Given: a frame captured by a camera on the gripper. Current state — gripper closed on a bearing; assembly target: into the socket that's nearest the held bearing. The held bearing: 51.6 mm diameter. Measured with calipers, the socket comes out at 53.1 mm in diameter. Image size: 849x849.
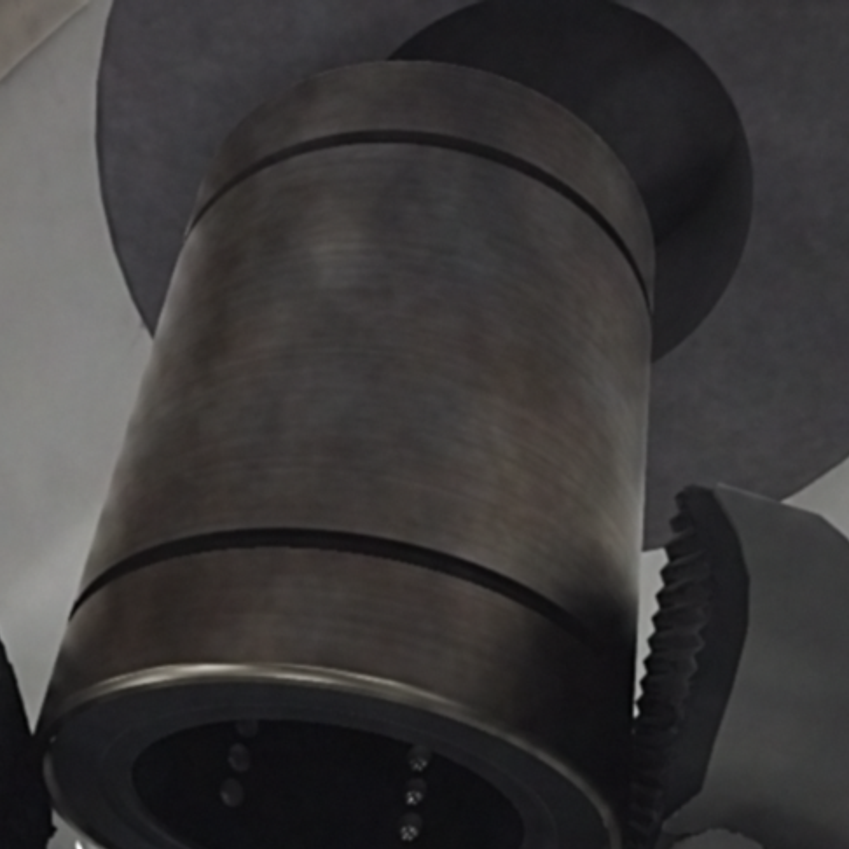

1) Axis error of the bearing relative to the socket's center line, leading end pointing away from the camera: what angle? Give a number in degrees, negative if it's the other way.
-15

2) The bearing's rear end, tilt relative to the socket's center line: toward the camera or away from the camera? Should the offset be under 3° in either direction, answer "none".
away

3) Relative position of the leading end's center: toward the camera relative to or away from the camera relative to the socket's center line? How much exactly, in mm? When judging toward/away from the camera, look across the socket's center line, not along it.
toward, 3.3 mm

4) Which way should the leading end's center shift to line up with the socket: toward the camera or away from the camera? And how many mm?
away, 3.3 mm
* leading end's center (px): [421, 264]
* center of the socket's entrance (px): [535, 216]
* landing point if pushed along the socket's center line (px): [441, 175]
